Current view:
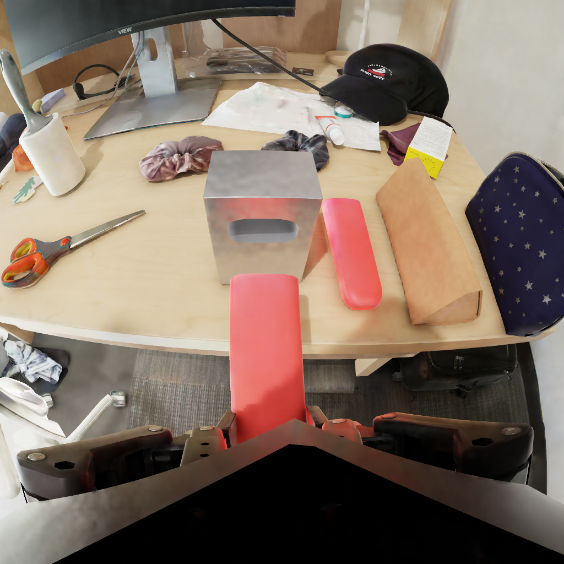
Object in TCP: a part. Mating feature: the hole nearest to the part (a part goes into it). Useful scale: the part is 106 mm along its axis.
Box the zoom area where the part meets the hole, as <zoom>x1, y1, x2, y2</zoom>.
<zoom>110, 130, 430, 450</zoom>
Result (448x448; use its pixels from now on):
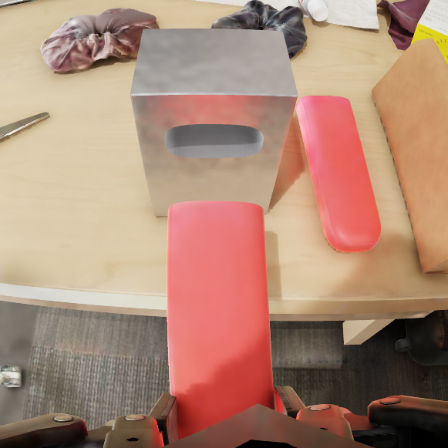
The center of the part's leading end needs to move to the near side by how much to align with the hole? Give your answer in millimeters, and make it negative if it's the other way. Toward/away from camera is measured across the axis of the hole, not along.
+10
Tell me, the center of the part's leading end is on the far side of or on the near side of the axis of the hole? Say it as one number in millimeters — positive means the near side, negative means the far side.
-10
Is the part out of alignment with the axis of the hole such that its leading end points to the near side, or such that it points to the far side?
far side
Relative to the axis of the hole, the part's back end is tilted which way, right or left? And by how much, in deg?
left, 0.4 deg
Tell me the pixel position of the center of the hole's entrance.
(214, 141)
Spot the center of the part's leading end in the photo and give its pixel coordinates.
(216, 213)
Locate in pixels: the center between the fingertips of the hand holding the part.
(228, 418)
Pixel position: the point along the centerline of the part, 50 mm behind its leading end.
(219, 322)
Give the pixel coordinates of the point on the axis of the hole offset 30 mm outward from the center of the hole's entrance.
(215, 195)
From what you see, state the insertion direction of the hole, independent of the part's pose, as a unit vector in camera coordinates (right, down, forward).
[-0.06, -0.86, 0.50]
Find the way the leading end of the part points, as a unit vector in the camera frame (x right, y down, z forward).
[-0.05, -0.84, 0.54]
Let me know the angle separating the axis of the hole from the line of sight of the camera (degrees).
49.4 deg
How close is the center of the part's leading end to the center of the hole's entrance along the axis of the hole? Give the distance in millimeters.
33 mm
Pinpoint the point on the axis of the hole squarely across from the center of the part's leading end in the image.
(215, 201)
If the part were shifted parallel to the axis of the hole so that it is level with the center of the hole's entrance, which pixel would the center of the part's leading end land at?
(214, 154)
